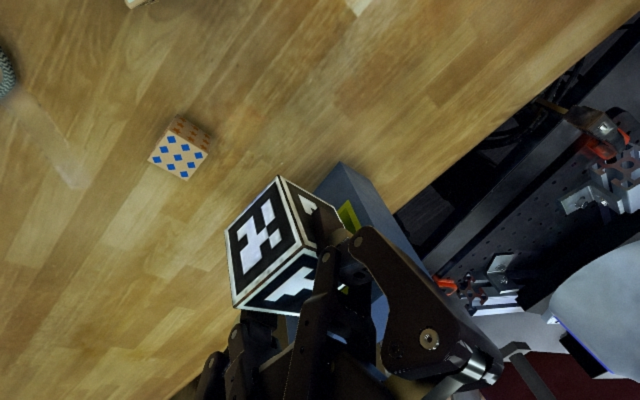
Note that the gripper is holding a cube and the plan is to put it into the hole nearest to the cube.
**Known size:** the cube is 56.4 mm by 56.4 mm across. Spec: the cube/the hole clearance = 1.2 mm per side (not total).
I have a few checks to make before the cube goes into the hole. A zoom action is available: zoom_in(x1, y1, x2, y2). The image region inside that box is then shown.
zoom_in(250, 180, 460, 390)
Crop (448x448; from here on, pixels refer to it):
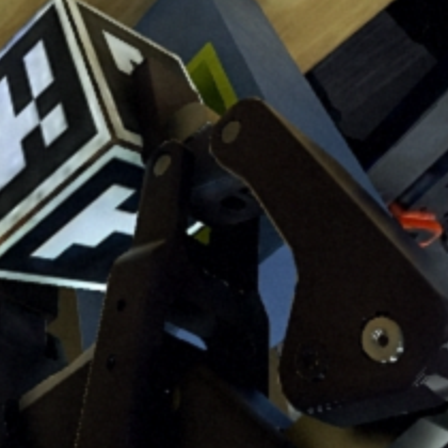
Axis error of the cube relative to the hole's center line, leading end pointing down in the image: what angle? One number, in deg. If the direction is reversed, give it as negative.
-0.5
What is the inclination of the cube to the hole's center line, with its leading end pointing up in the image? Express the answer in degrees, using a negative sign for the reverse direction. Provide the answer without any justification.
0.5
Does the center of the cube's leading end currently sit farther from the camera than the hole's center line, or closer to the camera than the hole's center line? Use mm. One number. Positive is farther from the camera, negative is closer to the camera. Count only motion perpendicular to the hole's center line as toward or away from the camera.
-9
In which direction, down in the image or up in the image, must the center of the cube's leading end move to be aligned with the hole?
up
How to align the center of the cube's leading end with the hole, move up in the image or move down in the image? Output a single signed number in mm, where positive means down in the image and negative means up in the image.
-4
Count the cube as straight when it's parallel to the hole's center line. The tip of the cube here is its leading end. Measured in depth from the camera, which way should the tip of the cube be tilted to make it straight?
Toward the camera
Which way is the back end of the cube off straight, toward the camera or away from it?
Toward the camera, by 11.9°.
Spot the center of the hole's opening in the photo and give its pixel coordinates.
[174, 165]
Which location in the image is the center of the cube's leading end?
[149, 169]
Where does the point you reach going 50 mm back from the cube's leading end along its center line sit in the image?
[32, 127]
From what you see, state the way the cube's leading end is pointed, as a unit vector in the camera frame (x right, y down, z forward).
[0.64, 0.37, 0.67]
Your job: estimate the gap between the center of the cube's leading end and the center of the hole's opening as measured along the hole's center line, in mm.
16 mm
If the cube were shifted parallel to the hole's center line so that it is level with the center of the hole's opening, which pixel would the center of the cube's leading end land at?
[185, 182]
